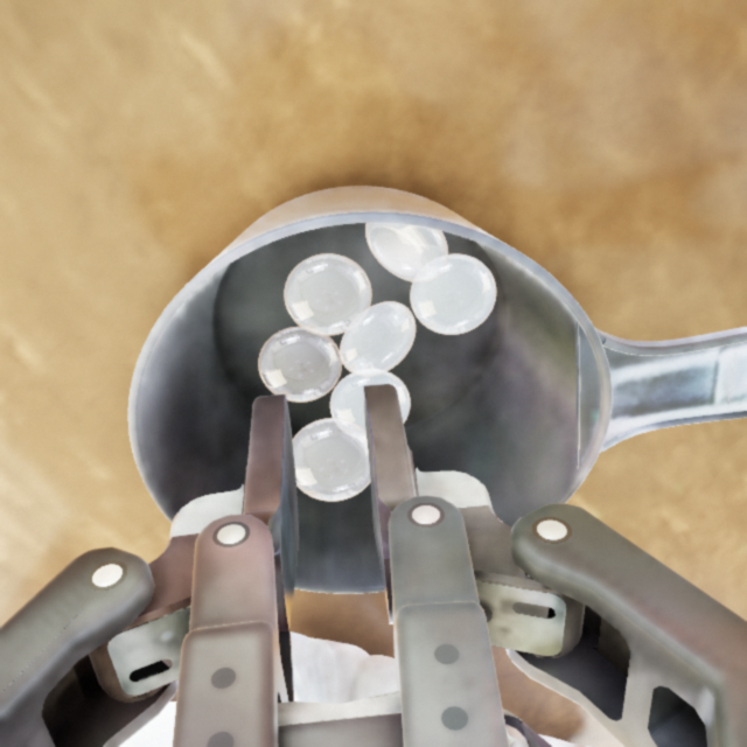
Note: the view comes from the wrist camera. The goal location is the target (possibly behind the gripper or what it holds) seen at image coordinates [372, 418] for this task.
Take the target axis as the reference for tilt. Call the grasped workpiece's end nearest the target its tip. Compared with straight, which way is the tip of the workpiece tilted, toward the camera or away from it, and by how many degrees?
Away from the camera, 7°
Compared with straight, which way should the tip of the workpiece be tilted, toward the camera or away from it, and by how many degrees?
Toward the camera, 7°
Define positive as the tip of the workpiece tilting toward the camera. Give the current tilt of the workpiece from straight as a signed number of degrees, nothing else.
-7
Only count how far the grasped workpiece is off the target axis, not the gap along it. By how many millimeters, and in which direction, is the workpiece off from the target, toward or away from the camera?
3.9 mm toward the camera
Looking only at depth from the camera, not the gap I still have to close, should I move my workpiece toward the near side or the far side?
Toward the far side.
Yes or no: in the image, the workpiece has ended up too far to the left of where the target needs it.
Yes
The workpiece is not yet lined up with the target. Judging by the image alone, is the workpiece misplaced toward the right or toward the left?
Toward the left
